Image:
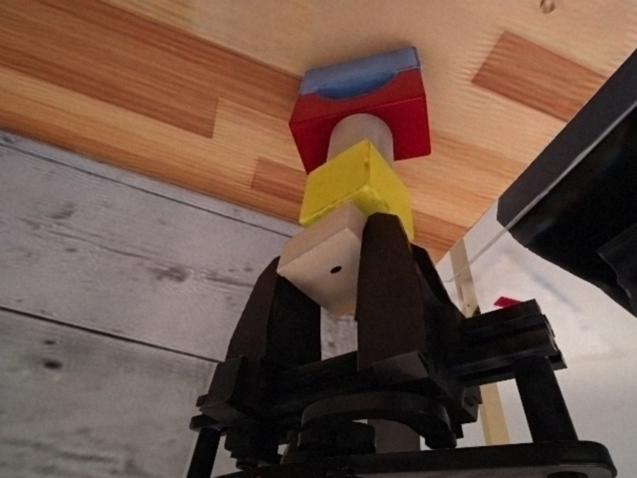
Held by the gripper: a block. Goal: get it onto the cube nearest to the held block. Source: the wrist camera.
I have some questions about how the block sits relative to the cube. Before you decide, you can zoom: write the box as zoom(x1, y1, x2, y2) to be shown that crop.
zoom(220, 120, 470, 370)
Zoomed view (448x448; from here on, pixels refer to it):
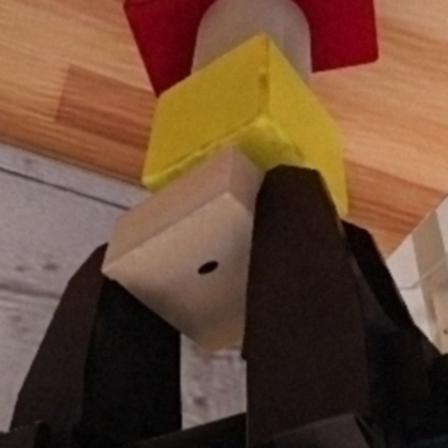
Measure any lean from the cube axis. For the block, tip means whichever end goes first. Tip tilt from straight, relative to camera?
2.7° away from the camera.
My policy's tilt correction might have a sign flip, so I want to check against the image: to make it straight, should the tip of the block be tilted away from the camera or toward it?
The tip should be tilted toward the camera.
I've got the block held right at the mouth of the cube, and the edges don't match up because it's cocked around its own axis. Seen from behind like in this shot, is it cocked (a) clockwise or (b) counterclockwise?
b
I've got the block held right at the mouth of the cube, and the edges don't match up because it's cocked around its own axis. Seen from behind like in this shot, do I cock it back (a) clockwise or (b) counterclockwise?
a
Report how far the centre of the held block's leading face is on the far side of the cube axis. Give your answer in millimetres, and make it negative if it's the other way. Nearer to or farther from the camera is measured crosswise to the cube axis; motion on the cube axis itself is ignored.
3.1
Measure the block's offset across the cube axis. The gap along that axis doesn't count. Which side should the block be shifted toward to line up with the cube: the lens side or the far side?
the lens side
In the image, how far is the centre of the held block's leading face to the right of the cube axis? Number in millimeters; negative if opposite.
-3.6
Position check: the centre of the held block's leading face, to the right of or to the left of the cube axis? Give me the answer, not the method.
Left
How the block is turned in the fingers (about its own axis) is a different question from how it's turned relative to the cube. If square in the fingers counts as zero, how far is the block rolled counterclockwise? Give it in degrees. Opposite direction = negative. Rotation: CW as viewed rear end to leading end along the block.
5.6
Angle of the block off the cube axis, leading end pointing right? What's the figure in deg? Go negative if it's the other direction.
1.9
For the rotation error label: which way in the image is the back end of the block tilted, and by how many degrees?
Left, 1.9°
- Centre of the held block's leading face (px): x=223, y=229
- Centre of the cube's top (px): x=244, y=202
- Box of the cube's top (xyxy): [138, 116, 348, 270]
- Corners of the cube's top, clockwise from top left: x=138, y=184, x=263, y=116, x=348, y=220, x=228, y=270
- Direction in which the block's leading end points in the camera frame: [0.13, -0.67, 0.73]
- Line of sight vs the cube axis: 44.0°
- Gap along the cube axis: 4.4 mm
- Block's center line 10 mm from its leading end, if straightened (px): x=220, y=270
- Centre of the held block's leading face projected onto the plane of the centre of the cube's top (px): x=224, y=213
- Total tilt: 3.4°
